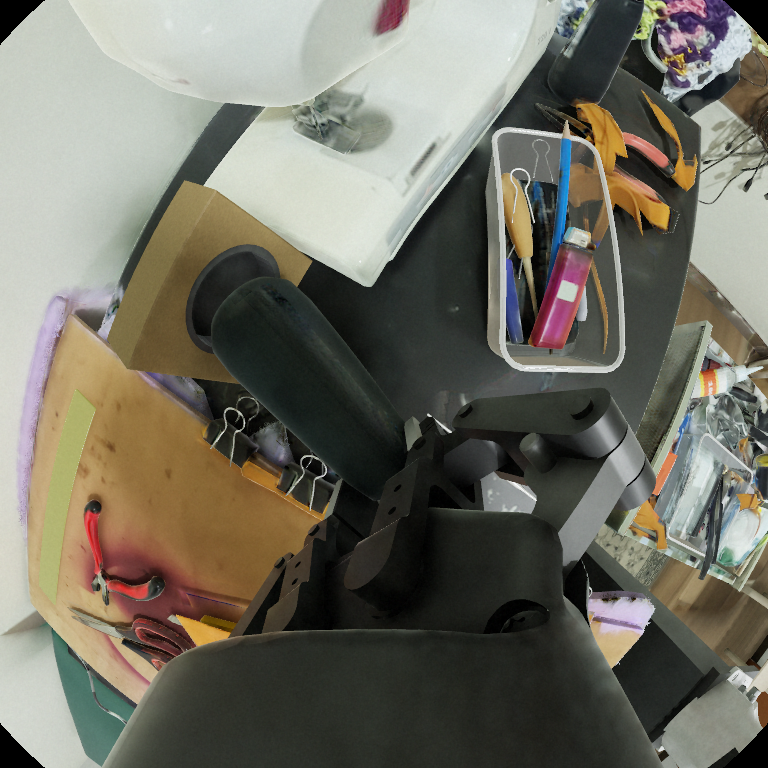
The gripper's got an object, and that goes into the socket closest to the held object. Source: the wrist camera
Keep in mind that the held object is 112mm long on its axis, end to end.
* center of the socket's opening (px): [236, 301]
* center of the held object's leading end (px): [243, 307]
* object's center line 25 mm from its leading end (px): [274, 342]
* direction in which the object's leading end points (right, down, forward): [-0.69, -0.72, 0.05]
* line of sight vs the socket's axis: 44°
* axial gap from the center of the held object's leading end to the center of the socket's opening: 6.9 mm
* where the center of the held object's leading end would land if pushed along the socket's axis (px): [235, 302]
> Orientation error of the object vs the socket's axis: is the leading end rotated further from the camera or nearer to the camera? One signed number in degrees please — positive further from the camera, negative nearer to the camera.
-16
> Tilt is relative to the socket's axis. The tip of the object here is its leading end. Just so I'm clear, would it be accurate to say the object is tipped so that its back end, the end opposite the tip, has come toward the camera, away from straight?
No
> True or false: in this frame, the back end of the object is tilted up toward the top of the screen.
False
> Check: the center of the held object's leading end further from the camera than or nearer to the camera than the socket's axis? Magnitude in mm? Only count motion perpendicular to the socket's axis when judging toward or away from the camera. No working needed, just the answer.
0.1 mm nearer
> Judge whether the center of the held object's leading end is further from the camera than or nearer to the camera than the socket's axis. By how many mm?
0.1 mm nearer
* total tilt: 20°
